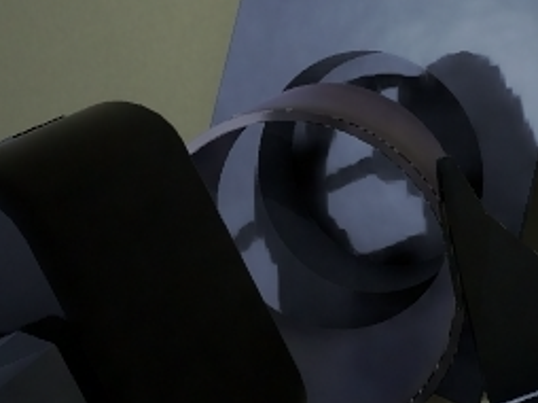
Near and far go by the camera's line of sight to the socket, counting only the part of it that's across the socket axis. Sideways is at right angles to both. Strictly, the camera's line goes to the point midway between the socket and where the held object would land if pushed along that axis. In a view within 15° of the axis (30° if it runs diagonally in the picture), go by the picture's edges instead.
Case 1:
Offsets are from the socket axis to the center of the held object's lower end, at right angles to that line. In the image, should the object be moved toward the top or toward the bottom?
Top

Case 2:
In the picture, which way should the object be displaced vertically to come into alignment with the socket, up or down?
Up

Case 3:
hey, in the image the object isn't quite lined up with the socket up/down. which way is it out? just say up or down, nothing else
down

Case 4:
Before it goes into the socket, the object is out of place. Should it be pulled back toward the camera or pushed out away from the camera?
Pulled back

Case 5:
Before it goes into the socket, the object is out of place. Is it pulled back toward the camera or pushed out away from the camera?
Pushed out

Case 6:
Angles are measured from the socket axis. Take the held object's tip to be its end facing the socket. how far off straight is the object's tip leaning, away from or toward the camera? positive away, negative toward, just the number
+6°

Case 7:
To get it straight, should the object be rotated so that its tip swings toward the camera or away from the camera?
Toward the camera

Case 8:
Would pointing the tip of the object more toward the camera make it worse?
No

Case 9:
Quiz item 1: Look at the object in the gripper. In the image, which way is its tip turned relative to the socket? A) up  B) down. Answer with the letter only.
A

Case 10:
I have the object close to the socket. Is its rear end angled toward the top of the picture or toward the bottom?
Bottom

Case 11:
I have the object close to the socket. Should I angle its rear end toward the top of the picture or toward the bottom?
Top
